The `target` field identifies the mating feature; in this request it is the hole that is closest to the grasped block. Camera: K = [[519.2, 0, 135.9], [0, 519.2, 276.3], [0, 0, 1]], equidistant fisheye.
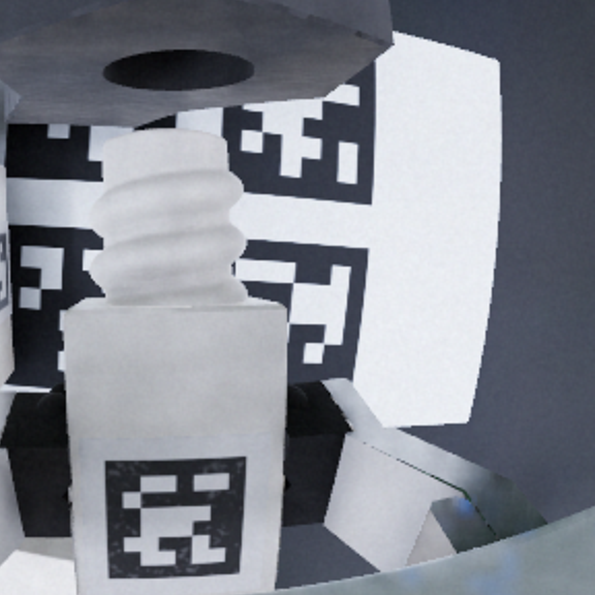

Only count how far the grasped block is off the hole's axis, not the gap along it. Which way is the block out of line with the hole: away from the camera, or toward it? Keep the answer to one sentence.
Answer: It is out of line toward the camera.

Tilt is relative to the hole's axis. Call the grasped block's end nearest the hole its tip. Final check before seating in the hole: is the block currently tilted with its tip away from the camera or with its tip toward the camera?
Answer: It is tilted with its tip 6° away from the camera.

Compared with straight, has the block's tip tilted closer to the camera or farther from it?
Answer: Farther from the camera.

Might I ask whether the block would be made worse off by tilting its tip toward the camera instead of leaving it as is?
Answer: No

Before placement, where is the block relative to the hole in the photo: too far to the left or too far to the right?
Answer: It's too far to the left.

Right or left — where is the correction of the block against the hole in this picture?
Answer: Right

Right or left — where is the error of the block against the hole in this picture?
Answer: Left
